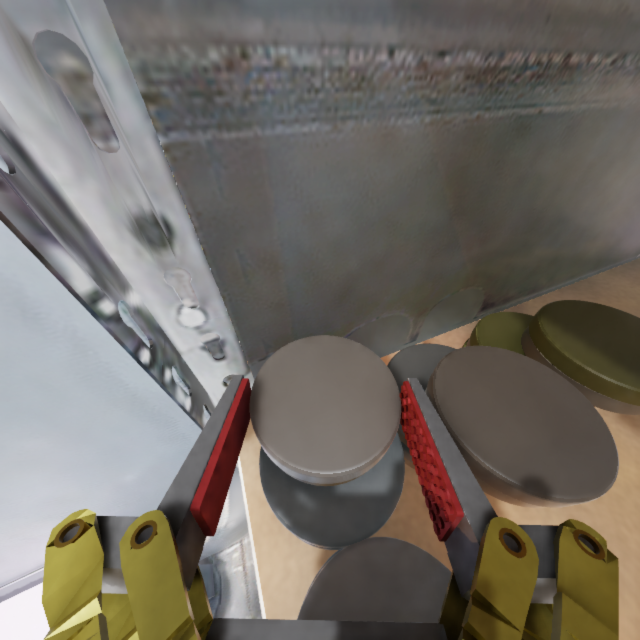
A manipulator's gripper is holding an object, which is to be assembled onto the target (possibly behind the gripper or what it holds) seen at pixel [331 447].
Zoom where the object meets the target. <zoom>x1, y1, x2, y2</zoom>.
<zoom>110, 270, 460, 620</zoom>
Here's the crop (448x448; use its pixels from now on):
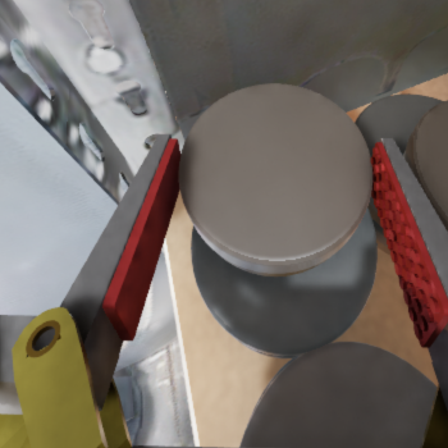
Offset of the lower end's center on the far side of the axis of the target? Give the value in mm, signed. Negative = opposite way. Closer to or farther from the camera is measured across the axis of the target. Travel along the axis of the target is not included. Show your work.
Lower end at (274, 179), target at (283, 227)
Gap along the axis ≈ 2.2 mm
Pushed straight on, it lands at (274, 182)
Its miss has a component of 44.9 px away from the camera
Scale that way ≈ 2.28 px/mm
Offset = 44.9 / 2.28 = 19.7 mm
Final answer: +19.7
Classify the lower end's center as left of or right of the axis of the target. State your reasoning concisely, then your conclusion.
Lower end at (274, 179), target at (283, 227)
Gap along the axis ≈ 2.2 mm
Pushed straight on, it lands at (274, 182)
Its miss has a component of 9.5 px left
Scale that way ≈ 2.22 px/mm
Offset = 9.5 / 2.22 = 4.3 mm
Final answer: left
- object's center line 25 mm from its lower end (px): (275, 152)
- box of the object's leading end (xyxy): [192, 114, 357, 276]
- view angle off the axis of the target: 17°
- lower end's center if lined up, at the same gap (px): (283, 225)
